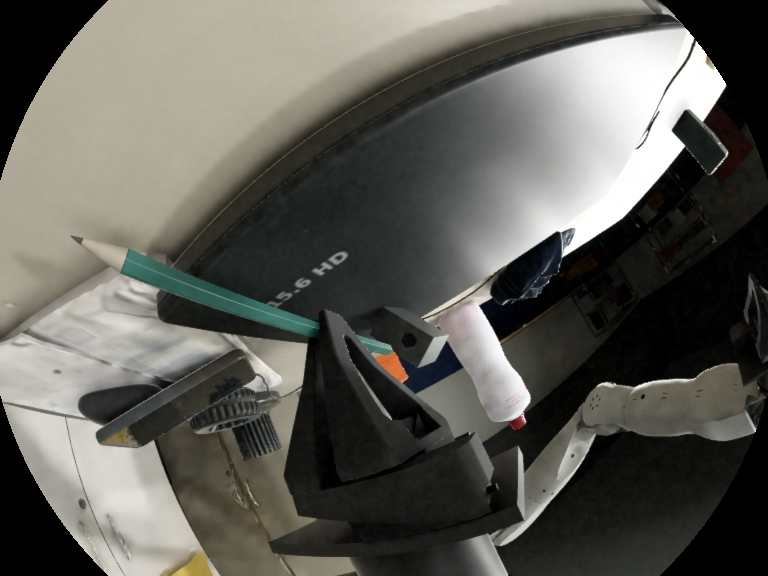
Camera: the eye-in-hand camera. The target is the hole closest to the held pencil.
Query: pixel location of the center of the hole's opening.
(409, 340)
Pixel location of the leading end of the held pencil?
(388, 350)
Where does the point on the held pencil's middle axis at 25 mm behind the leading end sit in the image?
(369, 345)
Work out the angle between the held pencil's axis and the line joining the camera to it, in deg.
27
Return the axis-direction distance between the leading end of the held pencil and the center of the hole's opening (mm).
23.6
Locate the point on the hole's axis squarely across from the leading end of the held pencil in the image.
(393, 343)
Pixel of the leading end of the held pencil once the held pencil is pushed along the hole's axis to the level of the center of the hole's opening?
(404, 347)
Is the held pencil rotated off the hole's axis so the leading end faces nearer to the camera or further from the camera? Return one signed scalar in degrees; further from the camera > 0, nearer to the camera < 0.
6
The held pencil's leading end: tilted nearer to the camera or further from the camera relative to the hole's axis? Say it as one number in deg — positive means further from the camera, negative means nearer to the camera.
6
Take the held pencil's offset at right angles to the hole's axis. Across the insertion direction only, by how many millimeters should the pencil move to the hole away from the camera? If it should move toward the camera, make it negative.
-5.0 mm
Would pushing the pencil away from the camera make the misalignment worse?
Yes
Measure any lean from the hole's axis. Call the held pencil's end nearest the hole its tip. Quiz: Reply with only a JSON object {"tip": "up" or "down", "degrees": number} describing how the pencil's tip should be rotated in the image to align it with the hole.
{"tip": "up", "degrees": 11}
